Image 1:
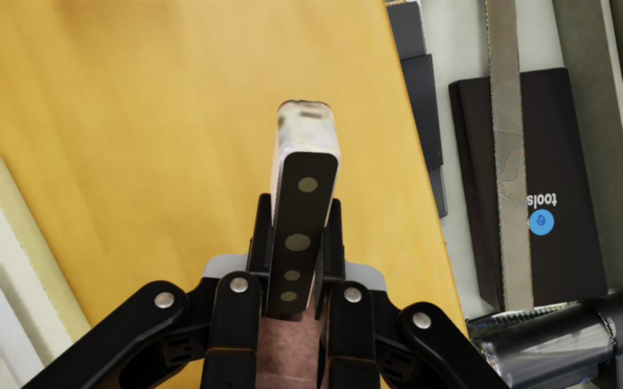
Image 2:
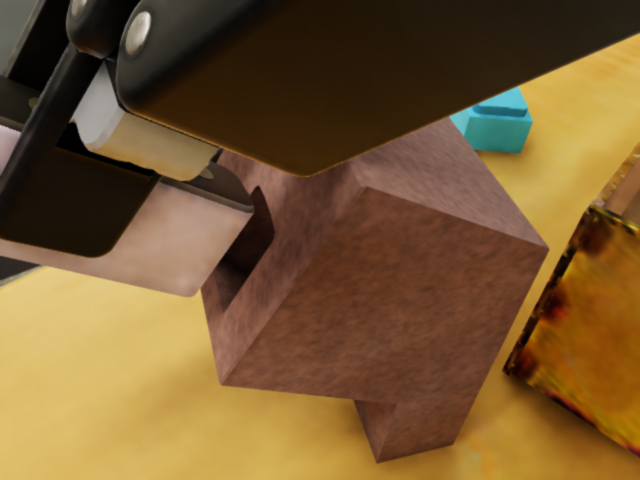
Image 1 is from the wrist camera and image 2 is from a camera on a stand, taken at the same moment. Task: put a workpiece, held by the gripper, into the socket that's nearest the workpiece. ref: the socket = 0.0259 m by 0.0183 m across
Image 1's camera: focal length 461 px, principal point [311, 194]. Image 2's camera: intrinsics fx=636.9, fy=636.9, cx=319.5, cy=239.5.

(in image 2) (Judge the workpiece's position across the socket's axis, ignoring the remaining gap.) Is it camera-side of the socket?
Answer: Yes.
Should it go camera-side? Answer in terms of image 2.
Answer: No.
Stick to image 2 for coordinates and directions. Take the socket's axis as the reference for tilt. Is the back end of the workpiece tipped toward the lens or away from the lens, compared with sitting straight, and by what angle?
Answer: Toward the lens, 10°
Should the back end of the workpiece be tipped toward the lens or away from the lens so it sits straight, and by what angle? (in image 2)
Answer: Away from the lens, 10°
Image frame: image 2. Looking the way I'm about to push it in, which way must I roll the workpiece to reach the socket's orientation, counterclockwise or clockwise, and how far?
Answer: Clockwise, 7°.
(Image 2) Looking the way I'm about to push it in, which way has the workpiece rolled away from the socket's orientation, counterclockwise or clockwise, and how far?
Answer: Counterclockwise, 7°.
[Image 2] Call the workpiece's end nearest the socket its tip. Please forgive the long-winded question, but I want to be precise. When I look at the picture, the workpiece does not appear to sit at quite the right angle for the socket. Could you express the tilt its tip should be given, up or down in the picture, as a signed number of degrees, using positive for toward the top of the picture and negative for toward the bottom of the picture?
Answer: +3°
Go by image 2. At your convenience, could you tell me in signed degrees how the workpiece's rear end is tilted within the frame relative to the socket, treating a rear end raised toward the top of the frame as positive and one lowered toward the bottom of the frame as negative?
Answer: +3°
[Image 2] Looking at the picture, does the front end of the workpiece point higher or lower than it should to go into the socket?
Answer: lower
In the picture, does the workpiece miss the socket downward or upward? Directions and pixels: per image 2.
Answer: It misses upward in the picture.
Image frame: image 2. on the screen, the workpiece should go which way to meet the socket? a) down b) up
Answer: a
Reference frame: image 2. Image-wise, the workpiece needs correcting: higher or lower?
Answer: Lower
